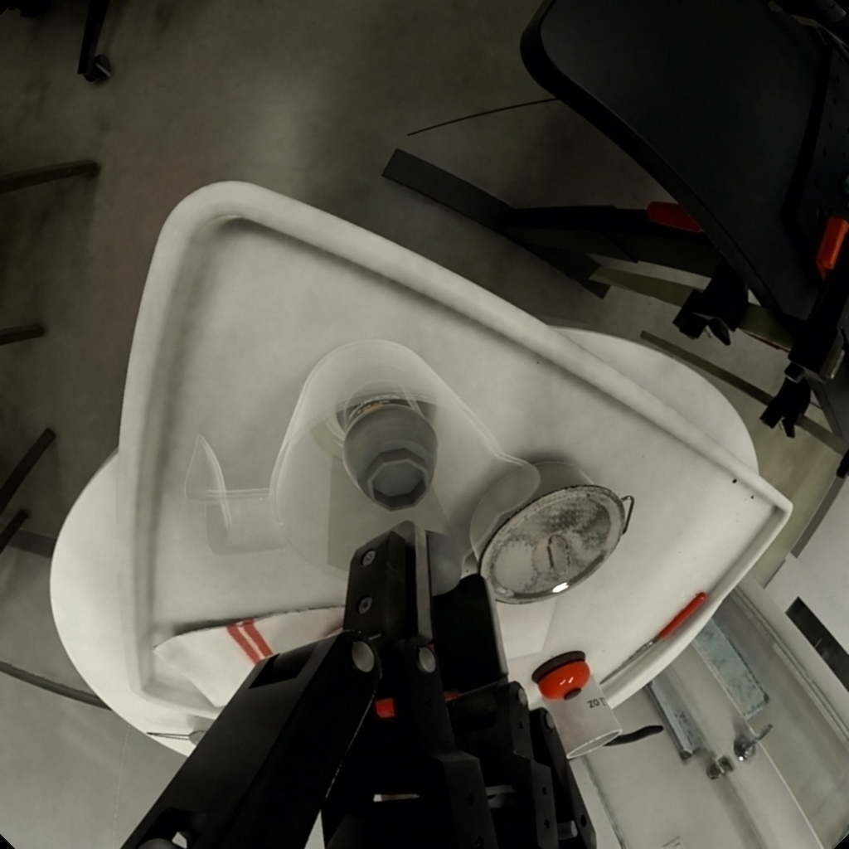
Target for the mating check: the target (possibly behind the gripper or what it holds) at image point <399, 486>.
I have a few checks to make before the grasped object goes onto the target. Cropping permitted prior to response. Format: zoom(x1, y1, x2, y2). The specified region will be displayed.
zoom(280, 390, 490, 600)
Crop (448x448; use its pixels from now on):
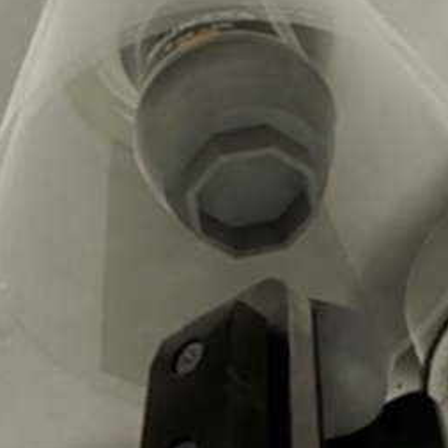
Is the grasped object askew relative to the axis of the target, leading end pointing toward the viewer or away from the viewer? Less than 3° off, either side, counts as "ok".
Toward
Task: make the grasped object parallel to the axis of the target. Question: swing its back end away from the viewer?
No
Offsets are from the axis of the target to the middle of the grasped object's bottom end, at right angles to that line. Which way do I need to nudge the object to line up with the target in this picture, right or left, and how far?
Left, 1 mm
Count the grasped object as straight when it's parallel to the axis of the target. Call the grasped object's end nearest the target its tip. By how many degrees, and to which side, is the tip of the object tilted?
19° to the right
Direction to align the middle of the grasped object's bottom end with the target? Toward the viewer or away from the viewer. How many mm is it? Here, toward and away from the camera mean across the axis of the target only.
11 mm toward
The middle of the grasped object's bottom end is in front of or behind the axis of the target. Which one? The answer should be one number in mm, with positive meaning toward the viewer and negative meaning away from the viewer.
-11
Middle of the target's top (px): (254, 205)
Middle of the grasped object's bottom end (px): (300, 349)
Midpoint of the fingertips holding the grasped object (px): (315, 370)
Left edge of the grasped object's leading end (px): (207, 346)
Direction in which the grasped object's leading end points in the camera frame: [0.11, -0.66, 0.75]
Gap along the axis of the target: 25 mm
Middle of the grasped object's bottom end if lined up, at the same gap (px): (279, 302)
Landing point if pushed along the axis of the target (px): (273, 251)
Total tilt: 22°
